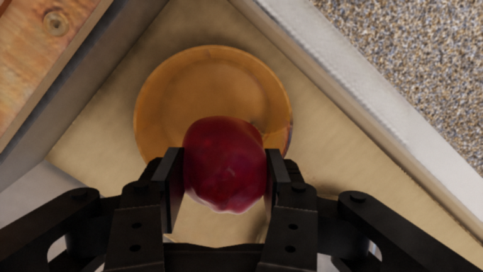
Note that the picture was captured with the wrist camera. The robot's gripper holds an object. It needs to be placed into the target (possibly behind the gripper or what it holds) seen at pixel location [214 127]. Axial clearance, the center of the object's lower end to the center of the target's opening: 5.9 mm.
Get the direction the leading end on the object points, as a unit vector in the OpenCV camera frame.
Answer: [-0.16, -0.38, 0.91]
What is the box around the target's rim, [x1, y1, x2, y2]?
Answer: [137, 49, 289, 194]
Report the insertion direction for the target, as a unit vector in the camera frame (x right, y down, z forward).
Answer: [-0.06, -0.29, 0.95]
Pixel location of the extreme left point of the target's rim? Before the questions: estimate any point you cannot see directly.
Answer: (136, 126)
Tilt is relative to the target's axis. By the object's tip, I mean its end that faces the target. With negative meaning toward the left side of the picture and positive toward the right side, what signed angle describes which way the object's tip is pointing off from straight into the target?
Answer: -5°
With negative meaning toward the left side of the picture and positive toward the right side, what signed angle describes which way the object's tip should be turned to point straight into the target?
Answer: +5°
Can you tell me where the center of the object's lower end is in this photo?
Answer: (221, 151)
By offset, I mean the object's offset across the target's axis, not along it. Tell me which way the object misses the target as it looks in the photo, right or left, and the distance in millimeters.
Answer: Right, 4.0 millimeters
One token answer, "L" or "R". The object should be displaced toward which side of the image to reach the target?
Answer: L
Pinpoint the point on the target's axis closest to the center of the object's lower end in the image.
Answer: (213, 130)
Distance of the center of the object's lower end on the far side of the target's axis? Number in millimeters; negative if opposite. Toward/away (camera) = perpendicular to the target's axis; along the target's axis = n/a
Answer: 11.1
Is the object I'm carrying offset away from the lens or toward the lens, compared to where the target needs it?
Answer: It's offset away from the lens.
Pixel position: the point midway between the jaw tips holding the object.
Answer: (223, 172)
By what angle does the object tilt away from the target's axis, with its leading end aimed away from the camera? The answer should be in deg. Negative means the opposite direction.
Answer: -5
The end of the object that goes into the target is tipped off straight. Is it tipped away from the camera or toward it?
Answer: toward
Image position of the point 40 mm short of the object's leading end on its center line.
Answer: (232, 193)
